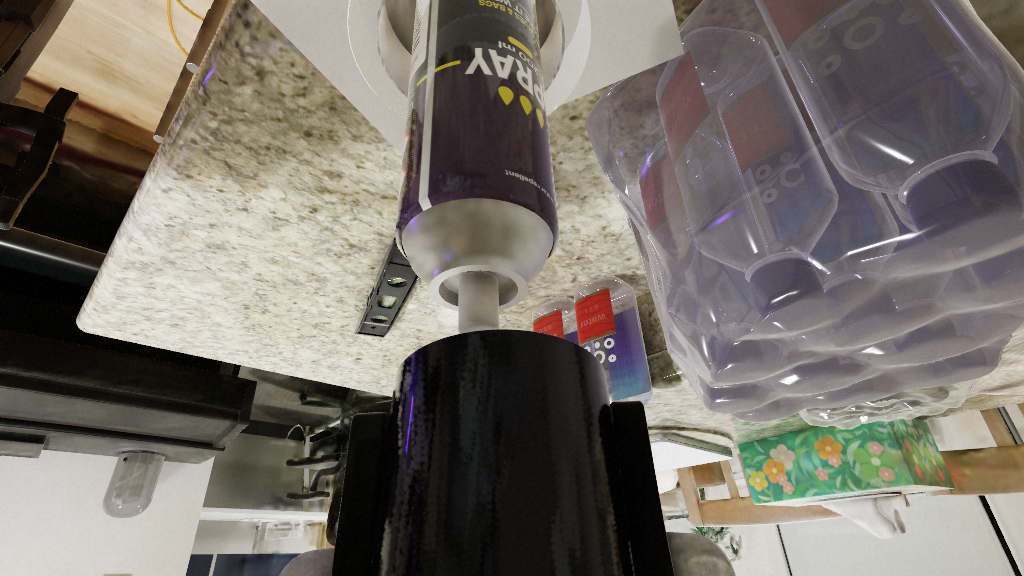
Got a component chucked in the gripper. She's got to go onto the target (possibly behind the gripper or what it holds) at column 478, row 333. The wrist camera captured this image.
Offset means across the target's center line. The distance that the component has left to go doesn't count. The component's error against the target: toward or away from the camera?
Toward
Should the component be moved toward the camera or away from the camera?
away from the camera
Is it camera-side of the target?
Yes.
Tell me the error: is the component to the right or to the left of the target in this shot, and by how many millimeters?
To the right, 5.7 millimeters
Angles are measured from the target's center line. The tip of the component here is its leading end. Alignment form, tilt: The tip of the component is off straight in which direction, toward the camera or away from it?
The tip is off straight by 10° away from the camera.
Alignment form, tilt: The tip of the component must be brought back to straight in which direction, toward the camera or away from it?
The tip must be brought back 10° toward the camera.
